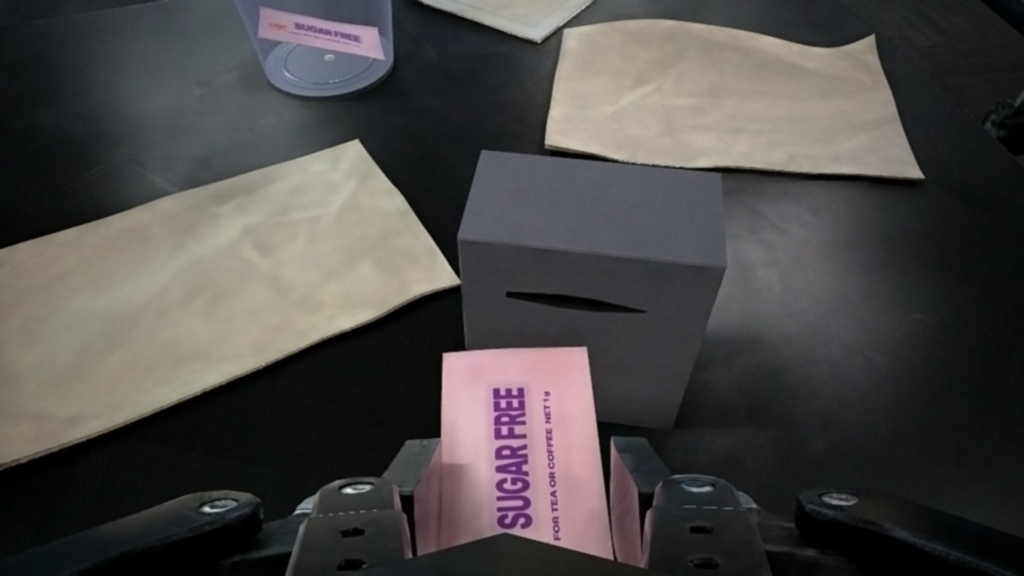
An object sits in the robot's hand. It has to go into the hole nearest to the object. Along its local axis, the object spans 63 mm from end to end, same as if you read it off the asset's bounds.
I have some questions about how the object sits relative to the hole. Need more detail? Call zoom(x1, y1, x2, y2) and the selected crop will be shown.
zoom(330, 170, 720, 560)
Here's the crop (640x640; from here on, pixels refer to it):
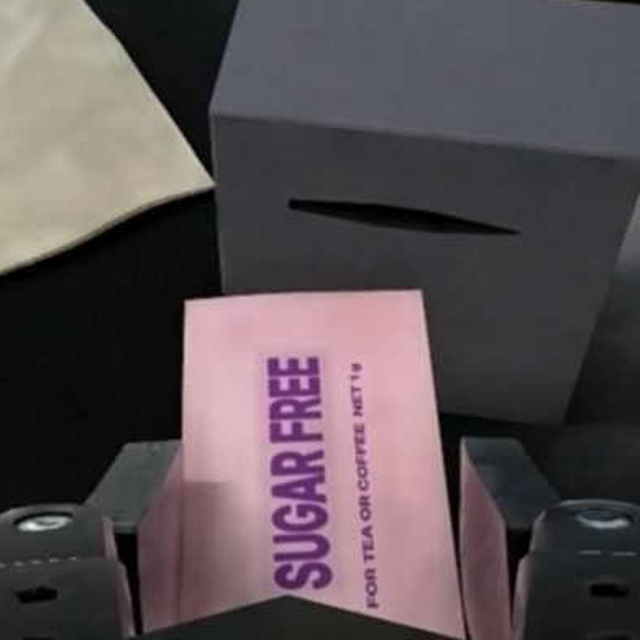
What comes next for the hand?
Swing the object's rear end 10.7° left, pivoting on its leading end. Move the object 13.5 mm right and 6.7 mm away from the camera. Then slide it straight in.
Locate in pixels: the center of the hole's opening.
[402, 218]
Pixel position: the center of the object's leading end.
[303, 293]
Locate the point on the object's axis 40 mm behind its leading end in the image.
[316, 555]
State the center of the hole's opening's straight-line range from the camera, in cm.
19.5 cm
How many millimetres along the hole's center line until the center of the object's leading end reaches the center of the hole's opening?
22.8 mm
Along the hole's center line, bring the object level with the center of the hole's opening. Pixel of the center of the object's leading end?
[324, 179]
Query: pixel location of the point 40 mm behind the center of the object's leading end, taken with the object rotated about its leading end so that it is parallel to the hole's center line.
[257, 547]
